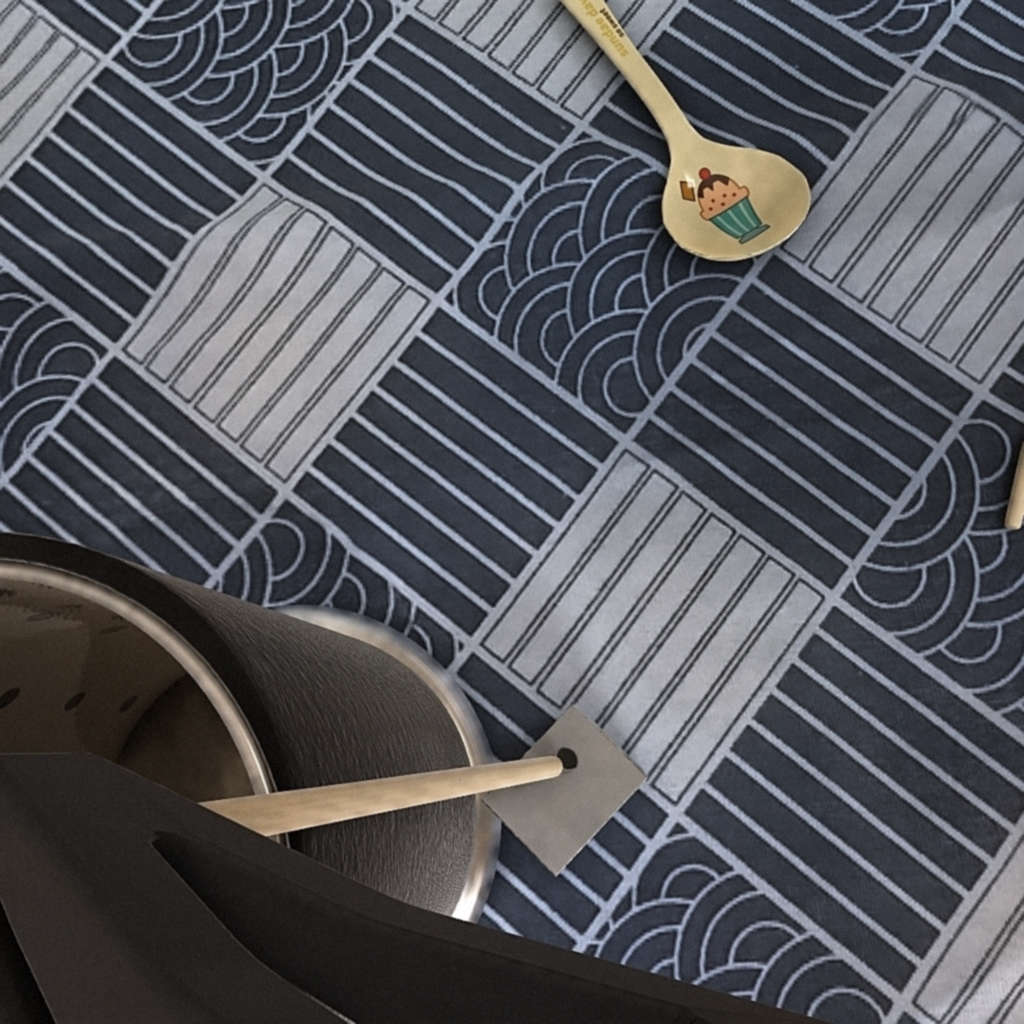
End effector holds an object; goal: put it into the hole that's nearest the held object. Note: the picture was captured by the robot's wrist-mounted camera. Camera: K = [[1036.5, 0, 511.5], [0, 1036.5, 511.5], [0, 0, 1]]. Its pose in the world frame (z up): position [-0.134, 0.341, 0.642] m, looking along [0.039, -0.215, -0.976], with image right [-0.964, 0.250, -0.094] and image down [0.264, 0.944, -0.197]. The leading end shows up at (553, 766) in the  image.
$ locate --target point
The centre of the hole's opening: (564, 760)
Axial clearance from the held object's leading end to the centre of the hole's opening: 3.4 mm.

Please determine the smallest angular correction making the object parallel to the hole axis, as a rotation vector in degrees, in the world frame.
[-3, -11, 0]

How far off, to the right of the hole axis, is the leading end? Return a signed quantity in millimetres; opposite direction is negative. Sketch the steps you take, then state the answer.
Leading end at (553, 766), hole at (564, 760)
Gap along the axis ≈ 3.4 mm
Pushed straight in, it lands at (554, 765)
Its miss has a component of 10.4 px to the left
Scale that way ≈ 4.16 px/mm
Offset = 10.4 / 4.16 = 2.5 mm
So: -2.5

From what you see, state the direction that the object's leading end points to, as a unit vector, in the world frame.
[-0.19, 0.05, -0.98]

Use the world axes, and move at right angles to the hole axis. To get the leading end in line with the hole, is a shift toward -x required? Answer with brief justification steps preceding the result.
Move to the right ≈ 2.5 mm, along [-0.97, 0.25, 0.00]
Move toward the bottom of the picture ≈ -1.2 mm, along [0.25, 0.97, 0.00]
x: 2.5 × -0.97 + -1.2 × 0.25 = -2.7 mm
So: Yes

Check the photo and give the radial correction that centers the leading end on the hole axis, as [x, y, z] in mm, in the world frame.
[-2.7, -0.5, 0.0]

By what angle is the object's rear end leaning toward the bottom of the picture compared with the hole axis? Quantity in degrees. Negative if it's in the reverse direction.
0

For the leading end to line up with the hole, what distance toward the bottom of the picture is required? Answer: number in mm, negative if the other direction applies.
-1.2
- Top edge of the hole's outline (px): (564, 747)
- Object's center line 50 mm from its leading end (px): (487, 777)
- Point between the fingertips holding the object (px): (6, 795)
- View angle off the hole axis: 3°
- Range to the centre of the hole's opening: 25.7 cm
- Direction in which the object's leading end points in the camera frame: [0.29, 0.19, 0.94]
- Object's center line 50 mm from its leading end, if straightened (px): (539, 777)
